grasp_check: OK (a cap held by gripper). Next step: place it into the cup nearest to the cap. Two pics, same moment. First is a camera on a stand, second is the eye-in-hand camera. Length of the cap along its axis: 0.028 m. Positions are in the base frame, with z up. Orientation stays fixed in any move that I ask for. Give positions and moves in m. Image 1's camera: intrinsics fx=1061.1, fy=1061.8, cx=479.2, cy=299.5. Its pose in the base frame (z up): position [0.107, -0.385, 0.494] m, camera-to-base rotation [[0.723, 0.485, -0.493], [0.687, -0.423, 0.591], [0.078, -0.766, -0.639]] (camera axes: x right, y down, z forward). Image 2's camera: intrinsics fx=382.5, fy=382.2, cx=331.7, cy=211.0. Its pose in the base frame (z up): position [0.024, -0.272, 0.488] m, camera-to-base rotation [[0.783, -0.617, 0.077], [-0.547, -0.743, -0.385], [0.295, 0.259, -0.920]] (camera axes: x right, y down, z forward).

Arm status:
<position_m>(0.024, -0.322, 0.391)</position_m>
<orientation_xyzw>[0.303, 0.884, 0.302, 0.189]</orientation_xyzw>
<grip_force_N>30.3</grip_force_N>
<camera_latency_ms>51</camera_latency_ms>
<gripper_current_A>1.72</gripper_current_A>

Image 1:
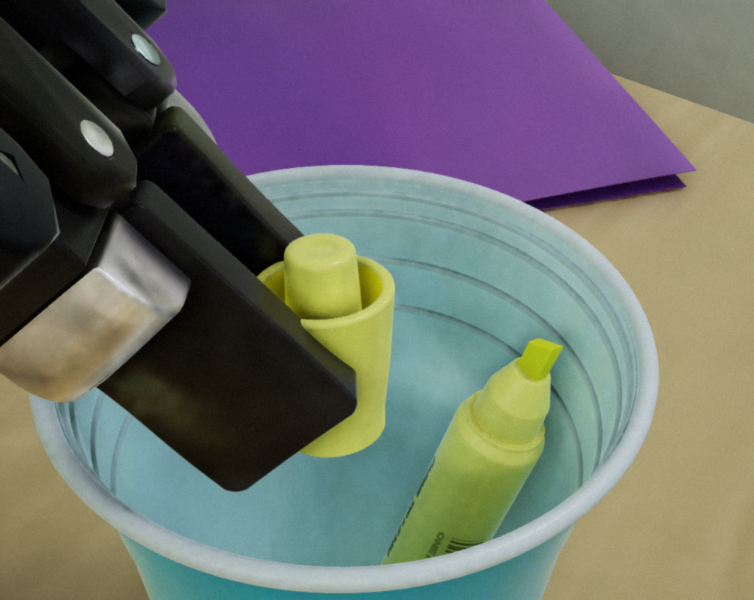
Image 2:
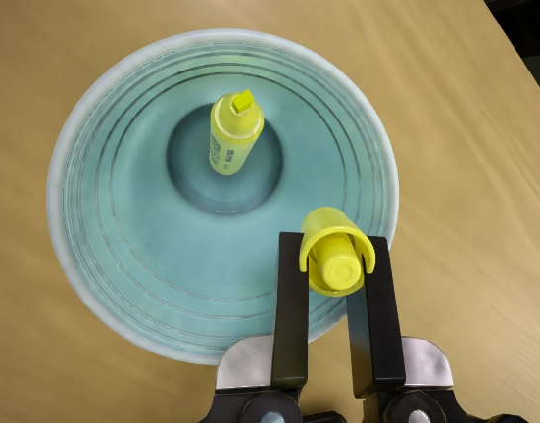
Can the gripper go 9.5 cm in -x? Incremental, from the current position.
(-0.095, 0.000, 0.000)
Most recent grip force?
30.3 N
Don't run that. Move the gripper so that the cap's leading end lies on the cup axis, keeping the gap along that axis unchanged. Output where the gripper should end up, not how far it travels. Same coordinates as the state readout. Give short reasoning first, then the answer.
Now at (0.024, -0.322, 0.391)
Move by (-0.015, 0.018, 0.000)
x: 0.024 - 0.015 = 0.009
y: -0.322 + 0.018 = -0.304
z: 0.391 + 0.000 = 0.391
Answer: (0.009, -0.304, 0.391)
